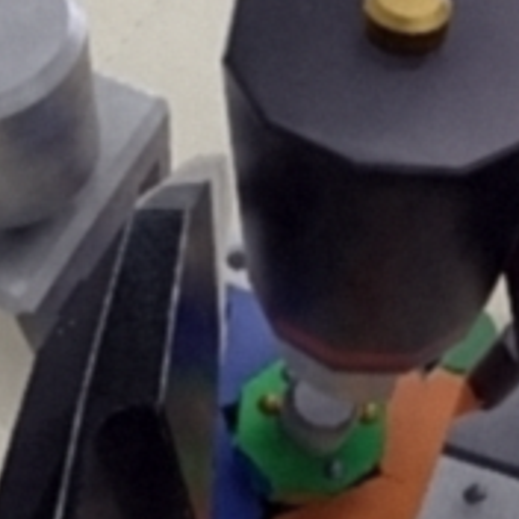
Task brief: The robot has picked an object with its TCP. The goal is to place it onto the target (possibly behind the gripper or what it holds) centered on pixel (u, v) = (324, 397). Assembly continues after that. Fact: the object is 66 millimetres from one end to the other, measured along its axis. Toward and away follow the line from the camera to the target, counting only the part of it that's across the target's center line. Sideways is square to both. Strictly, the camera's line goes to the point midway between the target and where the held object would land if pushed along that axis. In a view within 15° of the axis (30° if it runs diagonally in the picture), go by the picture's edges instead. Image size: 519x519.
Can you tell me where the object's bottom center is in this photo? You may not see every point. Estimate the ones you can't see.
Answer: (363, 316)

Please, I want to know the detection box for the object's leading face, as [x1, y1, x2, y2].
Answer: [269, 237, 455, 403]

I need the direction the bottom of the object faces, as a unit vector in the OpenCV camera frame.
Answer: [0.03, 0.70, 0.72]

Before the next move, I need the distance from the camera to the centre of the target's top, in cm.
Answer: 14.0 cm

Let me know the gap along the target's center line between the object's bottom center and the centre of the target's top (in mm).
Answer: 23.4 mm

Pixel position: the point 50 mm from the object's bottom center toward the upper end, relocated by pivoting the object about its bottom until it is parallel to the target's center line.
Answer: (450, 119)

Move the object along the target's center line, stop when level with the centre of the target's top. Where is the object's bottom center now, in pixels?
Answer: (339, 366)

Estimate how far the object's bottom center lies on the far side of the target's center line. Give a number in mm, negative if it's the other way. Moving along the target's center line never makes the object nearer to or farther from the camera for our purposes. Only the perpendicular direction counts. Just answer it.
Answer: +7.0

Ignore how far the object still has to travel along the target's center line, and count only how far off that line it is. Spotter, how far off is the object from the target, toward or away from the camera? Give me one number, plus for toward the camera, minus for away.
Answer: -7.0 mm

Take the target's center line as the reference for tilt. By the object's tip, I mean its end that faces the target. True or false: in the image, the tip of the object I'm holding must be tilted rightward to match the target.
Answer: False

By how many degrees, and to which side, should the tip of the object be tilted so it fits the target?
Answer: 7° to the left
